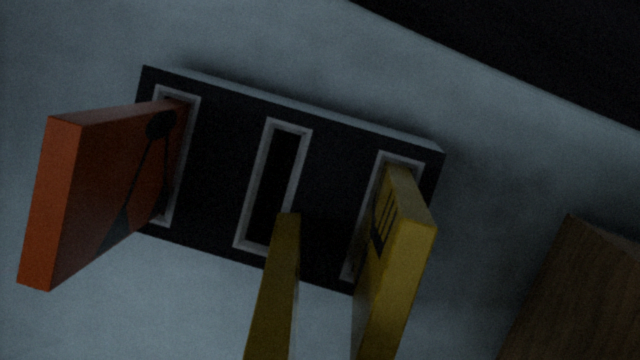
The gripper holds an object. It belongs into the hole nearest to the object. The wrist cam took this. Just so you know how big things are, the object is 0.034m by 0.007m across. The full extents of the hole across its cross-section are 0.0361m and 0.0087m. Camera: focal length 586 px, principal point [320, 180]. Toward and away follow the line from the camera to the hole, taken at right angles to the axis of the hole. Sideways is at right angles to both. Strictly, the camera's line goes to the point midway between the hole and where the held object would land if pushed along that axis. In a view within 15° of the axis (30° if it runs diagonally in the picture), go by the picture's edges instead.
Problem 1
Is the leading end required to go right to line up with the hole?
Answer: no
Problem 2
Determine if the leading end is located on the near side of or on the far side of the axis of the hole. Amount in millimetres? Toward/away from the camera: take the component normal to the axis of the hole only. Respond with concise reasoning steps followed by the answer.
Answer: Leading end at [288, 267], hole at [271, 189]
Gap along the axis ≈ 2.0 mm
Pushed straight in, it lands at [288, 264]
Its miss has a component of 58.6 px to the far side
Scale that way ≈ 3.19 px/mm
Offset = 58.6 / 3.19 = 18.4 mm
So: far side, 18.4 mm
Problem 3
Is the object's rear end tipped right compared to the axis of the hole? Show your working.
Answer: Leading end at [288, 267]
50 mm back along its center line: [277, 346]
If it were straight, that would be at [259, 342]
The difference has a component of 18.3 px right
At about 4.58 px/mm, that's 18.3 / 4.58 = 4.0 mm
Its rear end leans asin(4.0 / 50) = 5° that way, so its leading end points left
So: yes
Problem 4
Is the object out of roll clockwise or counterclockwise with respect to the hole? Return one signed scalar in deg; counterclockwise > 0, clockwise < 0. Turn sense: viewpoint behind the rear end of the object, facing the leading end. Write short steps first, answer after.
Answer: Across its leading end, its midline runs from [276, 266] to [299, 267]
Matched to the hole, that would run from [276, 264] to [299, 270]
So it's rolled about 14° counterclockwise
So: 14
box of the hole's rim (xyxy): [239, 124, 305, 252]
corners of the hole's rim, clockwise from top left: [270, 124], [305, 134], [272, 252], [239, 243]
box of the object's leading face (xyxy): [275, 212, 301, 319]
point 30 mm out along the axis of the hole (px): [253, 213]
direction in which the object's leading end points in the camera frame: [-0.01, -0.20, 0.98]
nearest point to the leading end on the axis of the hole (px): [270, 191]
